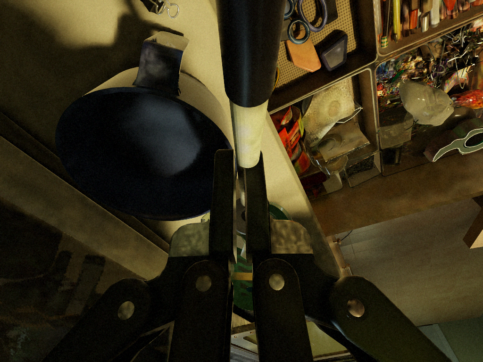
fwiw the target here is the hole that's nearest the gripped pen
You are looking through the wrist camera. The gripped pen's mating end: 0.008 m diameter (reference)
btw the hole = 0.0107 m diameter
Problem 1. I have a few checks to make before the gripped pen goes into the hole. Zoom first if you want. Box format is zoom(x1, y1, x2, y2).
zoom(200, 160, 300, 260)
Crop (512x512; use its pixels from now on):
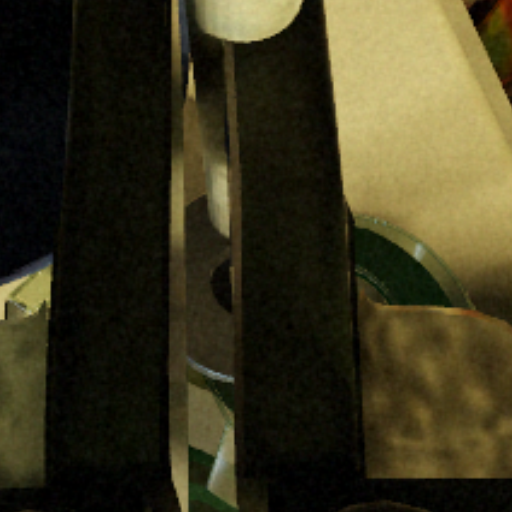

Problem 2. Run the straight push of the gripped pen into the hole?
No. Move the gripped pen 1.6 mm right and 8.3 mm down in the image. Then guide it straight in.

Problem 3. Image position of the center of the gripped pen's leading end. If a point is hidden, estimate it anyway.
[239, 211]

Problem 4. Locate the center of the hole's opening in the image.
[249, 279]

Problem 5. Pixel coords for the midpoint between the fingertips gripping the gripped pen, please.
[208, 16]

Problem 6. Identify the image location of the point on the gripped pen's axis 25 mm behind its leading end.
[239, 170]

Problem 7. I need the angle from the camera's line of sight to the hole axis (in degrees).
6°

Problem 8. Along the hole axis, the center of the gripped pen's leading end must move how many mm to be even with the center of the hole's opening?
Hard to tell from nearly end-on: about 3 to 20 mm. A side view would settle it.

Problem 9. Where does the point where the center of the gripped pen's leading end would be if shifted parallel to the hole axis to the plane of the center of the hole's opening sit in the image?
[237, 219]

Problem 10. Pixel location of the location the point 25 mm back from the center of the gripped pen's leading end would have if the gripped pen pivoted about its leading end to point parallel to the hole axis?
[246, 178]
